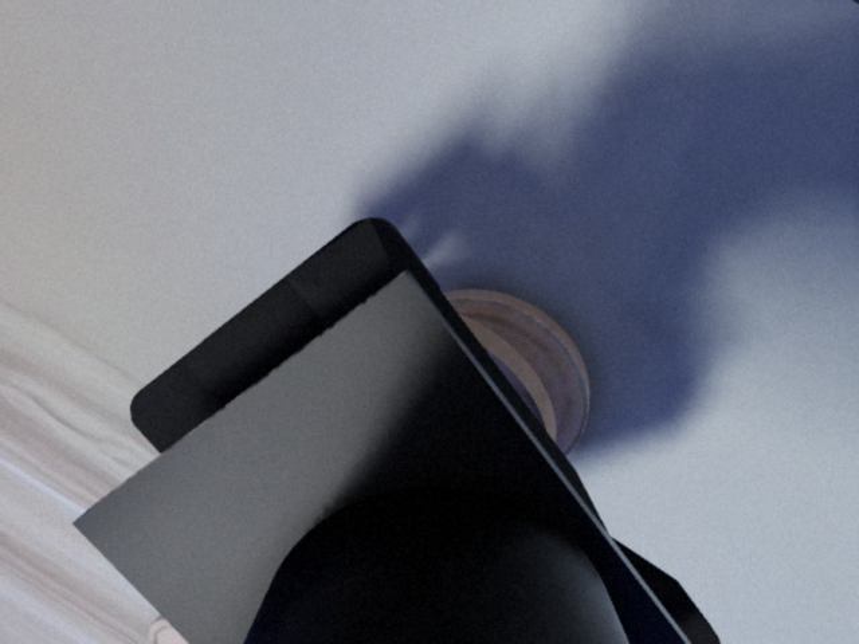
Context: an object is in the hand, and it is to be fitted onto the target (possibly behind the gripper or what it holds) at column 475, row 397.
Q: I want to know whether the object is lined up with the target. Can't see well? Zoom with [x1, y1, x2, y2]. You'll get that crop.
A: [140, 134, 650, 644]
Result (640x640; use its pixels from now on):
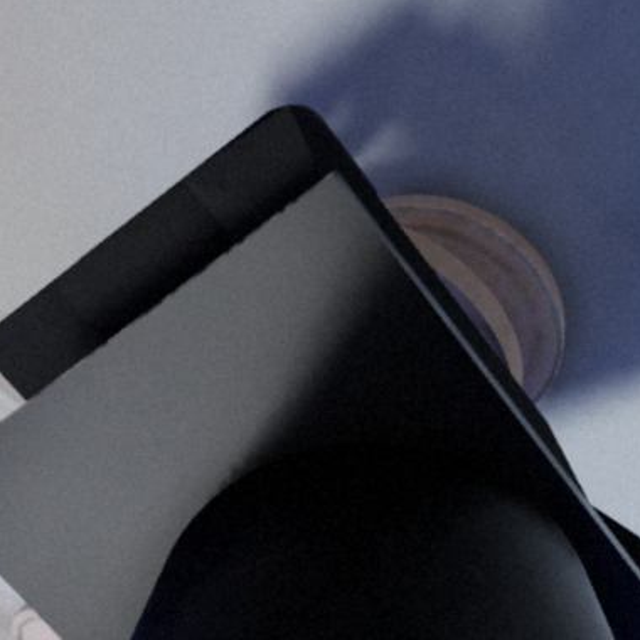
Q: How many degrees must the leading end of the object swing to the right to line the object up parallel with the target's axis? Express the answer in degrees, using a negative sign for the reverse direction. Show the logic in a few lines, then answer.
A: Leading end at (384, 336)
10 mm back along its center line: (368, 359)
If it were straight, that would be at (374, 357)
The difference has a component of 4.7 px to the left
At about 3.75 px/mm, that's 4.7 / 3.75 = 1.3 mm
Its rear end leans asin(1.3 / 10) = 7° that way, so its leading end points to the right
Final answer: -7
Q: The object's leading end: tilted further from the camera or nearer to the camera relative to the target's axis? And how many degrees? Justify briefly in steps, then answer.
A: If it were straight, the object would be seen about 37° from end-on
It's seen about 49° from end-on
Its rear end leans 49 - 37 = 12° further from the camera, so its leading end points nearer to the camera
Final answer: nearer, 12°
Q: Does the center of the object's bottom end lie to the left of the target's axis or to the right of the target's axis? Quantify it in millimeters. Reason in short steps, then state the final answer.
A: Leading end at (384, 336), target at (422, 330)
Gap along the axis ≈ 9.9 mm
Pushed straight on, it lands at (393, 318)
Its miss has a component of 30.7 px to the left
Scale that way ≈ 3.45 px/mm
Offset = 30.7 / 3.45 = 8.9 mm
Final answer: left, 8.9 mm
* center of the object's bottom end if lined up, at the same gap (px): (414, 349)
